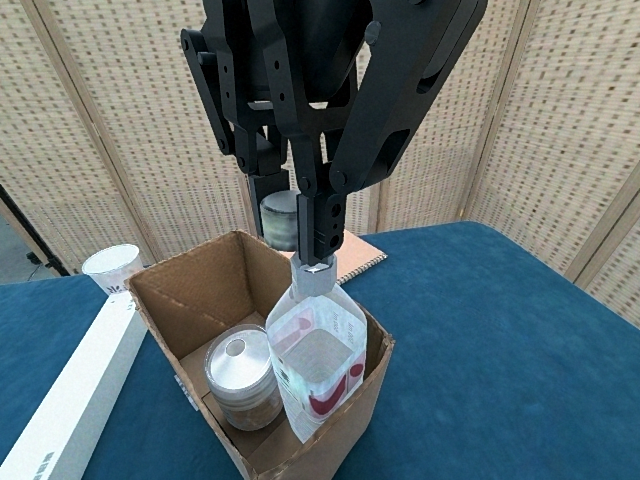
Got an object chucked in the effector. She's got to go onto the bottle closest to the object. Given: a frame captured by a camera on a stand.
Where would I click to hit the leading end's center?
(293, 235)
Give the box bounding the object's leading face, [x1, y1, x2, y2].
[263, 222, 322, 252]
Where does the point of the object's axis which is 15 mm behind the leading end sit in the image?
(291, 211)
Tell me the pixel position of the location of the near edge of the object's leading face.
(293, 252)
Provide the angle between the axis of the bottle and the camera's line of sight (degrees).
52
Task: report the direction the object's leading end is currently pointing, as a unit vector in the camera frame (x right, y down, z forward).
[0.00, 0.85, 0.52]
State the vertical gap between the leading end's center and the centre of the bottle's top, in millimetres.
11.8
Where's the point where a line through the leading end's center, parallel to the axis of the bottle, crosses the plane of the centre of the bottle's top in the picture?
(295, 252)
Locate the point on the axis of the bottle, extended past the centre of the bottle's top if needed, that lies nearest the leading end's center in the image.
(312, 240)
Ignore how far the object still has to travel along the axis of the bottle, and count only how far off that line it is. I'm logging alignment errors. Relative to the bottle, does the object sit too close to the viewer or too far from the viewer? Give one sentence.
It sits too far from the viewer.
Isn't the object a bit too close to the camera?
No
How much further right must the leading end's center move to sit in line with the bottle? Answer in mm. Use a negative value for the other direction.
10.0
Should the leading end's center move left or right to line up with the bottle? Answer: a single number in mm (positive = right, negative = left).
10.0
